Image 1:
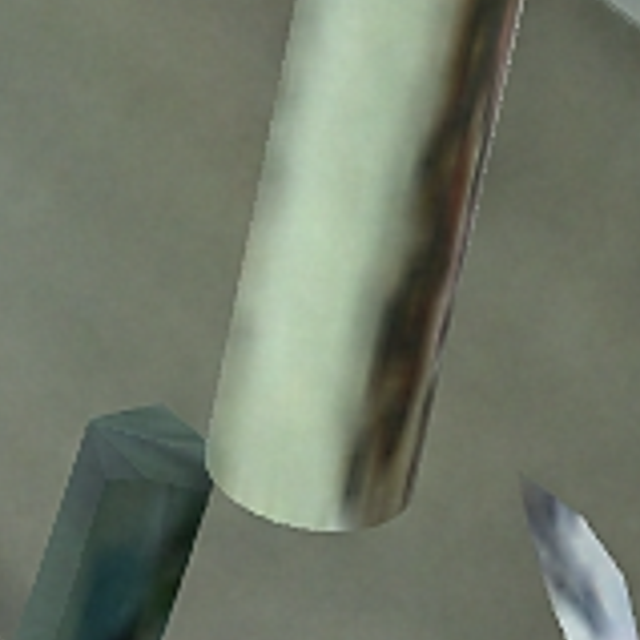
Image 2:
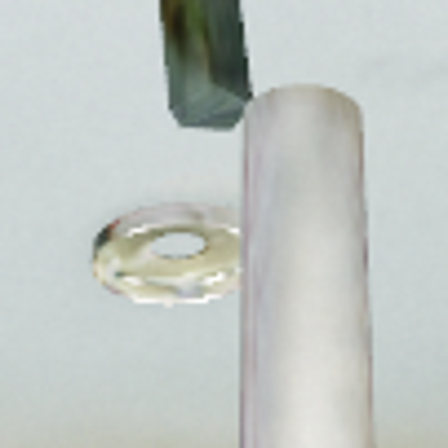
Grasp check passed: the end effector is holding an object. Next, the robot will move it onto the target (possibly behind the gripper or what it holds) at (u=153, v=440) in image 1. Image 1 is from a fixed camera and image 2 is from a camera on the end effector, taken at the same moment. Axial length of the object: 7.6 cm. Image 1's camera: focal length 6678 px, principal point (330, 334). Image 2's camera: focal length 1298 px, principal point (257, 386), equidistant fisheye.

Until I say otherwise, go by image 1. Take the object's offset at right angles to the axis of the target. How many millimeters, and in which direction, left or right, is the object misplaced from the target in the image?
9.2 mm, right
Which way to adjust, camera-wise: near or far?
Far.
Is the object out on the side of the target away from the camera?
No
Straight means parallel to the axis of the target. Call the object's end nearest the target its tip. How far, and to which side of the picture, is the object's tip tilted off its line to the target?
5° to the right
